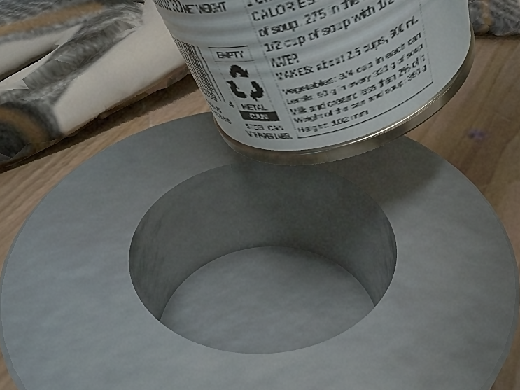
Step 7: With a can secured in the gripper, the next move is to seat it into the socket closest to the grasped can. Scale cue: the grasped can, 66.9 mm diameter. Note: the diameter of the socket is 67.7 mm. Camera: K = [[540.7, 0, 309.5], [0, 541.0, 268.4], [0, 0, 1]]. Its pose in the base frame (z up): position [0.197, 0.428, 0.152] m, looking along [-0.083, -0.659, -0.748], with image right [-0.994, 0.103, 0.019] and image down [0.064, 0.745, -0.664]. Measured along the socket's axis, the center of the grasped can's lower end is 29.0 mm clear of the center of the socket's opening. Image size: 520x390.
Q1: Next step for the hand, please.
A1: Swing the can's top 19° right, pivoting on its bottom. Move the can 18.5 mm left and 30.8 mm toward the camera. Then slide it straight in.
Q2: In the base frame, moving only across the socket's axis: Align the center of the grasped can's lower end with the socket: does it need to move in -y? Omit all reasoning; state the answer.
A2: No
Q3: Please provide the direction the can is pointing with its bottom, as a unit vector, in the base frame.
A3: [-0.32, 0.00, -0.95]
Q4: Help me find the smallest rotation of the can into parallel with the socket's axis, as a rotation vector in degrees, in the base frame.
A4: [0, -19, 0]
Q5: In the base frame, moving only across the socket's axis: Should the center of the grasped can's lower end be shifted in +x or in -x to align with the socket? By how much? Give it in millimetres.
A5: +x, 21.5 mm
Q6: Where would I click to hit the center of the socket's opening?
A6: [264, 241]
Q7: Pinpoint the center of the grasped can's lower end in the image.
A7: [338, 75]
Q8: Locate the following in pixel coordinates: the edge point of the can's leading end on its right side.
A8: [472, 36]
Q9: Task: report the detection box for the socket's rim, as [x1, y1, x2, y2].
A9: [128, 160, 396, 353]
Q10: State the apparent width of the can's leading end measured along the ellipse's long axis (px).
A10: 270 px
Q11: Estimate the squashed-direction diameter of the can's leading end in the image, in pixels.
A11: 141 px
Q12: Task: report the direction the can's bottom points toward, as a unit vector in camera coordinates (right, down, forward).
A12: [0.30, 0.61, 0.73]
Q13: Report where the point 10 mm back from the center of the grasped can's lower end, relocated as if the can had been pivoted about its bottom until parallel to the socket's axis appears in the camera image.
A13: [340, 37]
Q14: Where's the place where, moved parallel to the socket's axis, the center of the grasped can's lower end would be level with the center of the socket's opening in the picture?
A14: [332, 167]
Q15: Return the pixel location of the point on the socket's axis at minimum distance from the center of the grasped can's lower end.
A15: [258, 147]
